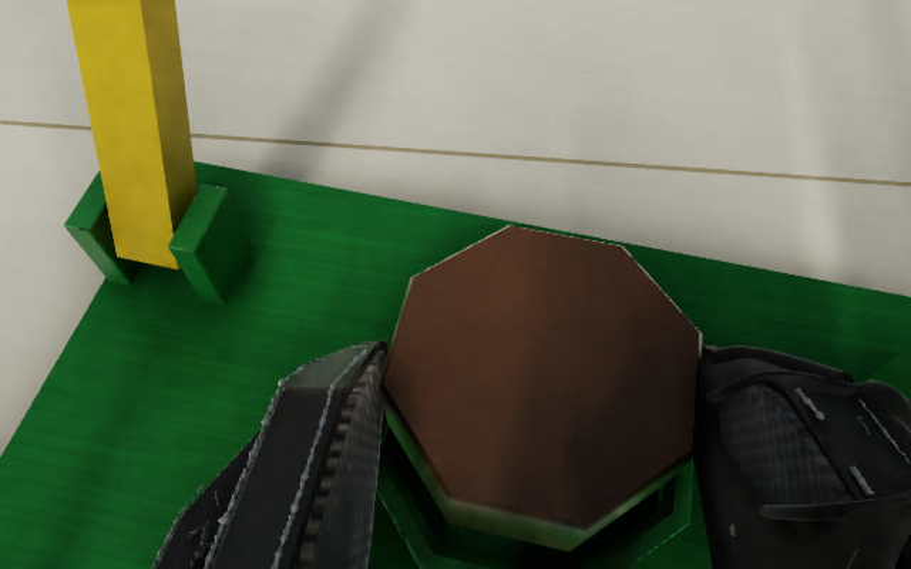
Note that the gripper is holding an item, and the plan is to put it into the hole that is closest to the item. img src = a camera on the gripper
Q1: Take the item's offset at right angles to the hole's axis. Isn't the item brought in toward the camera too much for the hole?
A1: No
